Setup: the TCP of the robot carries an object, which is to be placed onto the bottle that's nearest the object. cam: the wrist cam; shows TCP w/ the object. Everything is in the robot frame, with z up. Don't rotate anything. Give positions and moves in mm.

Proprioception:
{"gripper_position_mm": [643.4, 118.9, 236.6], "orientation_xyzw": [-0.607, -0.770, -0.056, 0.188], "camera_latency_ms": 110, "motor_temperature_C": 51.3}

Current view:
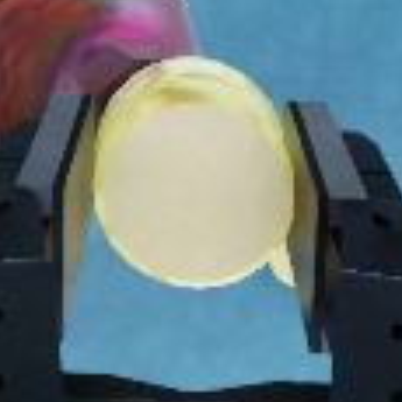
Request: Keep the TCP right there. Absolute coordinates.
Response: [643.4, 118.9, 236.6]
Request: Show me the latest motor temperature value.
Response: 51.3 C
